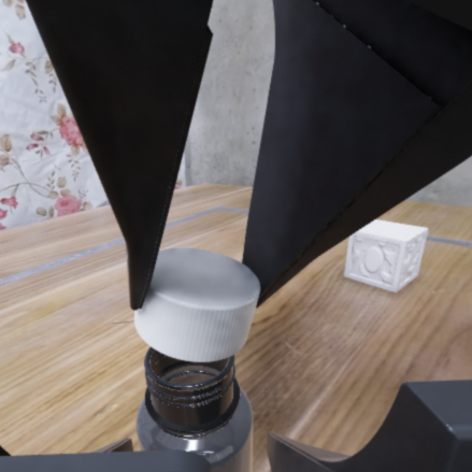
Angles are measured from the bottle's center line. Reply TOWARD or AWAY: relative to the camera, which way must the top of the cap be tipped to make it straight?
AWAY
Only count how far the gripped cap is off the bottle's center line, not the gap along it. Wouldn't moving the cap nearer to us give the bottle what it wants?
No
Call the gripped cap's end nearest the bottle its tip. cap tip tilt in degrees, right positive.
-12.1
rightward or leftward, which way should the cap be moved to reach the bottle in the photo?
leftward
